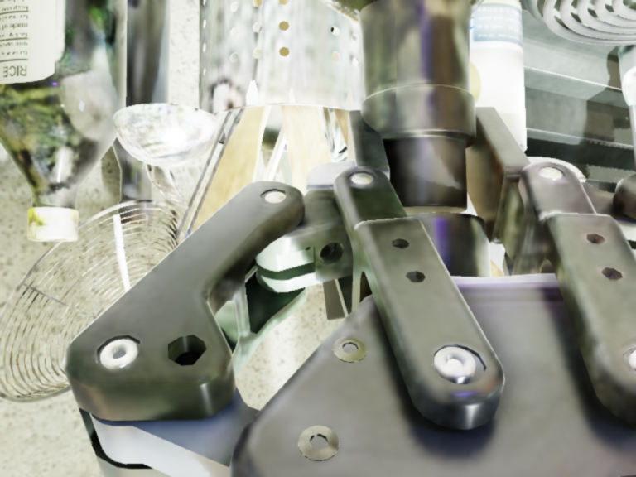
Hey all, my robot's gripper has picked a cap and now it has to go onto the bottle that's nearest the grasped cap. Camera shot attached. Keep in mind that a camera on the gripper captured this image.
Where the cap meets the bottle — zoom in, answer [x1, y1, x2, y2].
[330, 130, 520, 320]
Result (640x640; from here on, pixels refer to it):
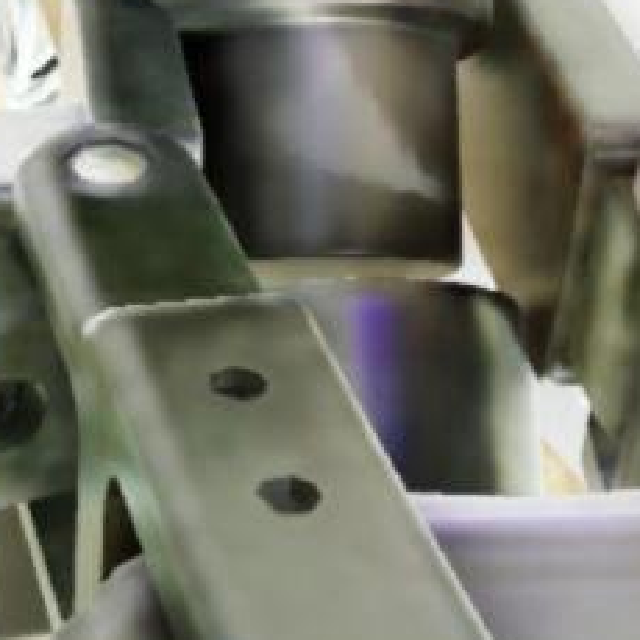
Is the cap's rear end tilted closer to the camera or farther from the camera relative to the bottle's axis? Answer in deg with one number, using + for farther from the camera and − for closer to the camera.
-7
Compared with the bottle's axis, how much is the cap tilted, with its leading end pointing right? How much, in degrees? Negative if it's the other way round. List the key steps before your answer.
Leading end at (330, 320)
10 mm back along its center line: (337, 447)
If it were straight, that would be at (333, 448)
The difference has a component of 3.9 px right
At about 13.08 px/mm, that's 3.9 / 13.08 = 0.3 mm
Its rear end leans asin(0.3 / 10) = 2° that way, so its leading end points left
So: -2
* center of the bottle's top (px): (302, 276)
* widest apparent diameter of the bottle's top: 315 px
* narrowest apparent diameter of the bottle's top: 38 px
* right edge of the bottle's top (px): (465, 271)
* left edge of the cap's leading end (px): (139, 332)
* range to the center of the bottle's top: 16.1 cm
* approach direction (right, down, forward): [-0.01, -1.00, 0.08]
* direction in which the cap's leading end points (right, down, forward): [-0.02, -0.98, 0.20]
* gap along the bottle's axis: 3.5 mm
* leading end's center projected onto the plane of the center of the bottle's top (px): (328, 276)
